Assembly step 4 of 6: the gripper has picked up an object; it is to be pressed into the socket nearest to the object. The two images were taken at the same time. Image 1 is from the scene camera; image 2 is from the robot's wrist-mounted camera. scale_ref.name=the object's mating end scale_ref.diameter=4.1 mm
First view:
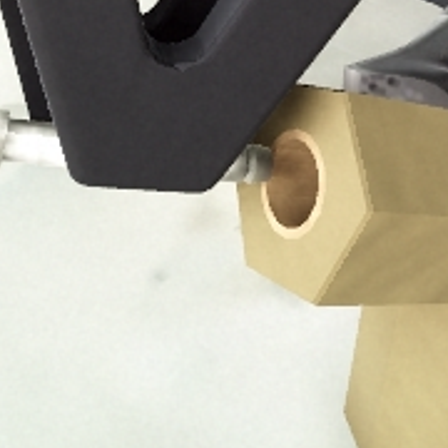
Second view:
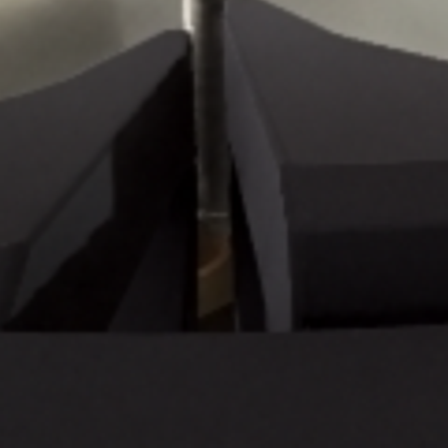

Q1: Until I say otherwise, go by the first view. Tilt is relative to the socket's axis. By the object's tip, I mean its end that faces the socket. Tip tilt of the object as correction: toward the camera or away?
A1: As correction, the tip should be tilted 16.1° away from the camera.
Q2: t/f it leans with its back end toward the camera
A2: false
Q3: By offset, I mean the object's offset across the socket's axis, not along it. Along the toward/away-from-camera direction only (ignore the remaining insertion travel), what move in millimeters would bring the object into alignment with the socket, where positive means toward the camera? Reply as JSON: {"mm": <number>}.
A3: {"mm": 3.4}
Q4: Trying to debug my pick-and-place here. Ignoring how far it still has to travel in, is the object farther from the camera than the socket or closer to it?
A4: Farther
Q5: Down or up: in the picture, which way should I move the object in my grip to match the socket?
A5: down
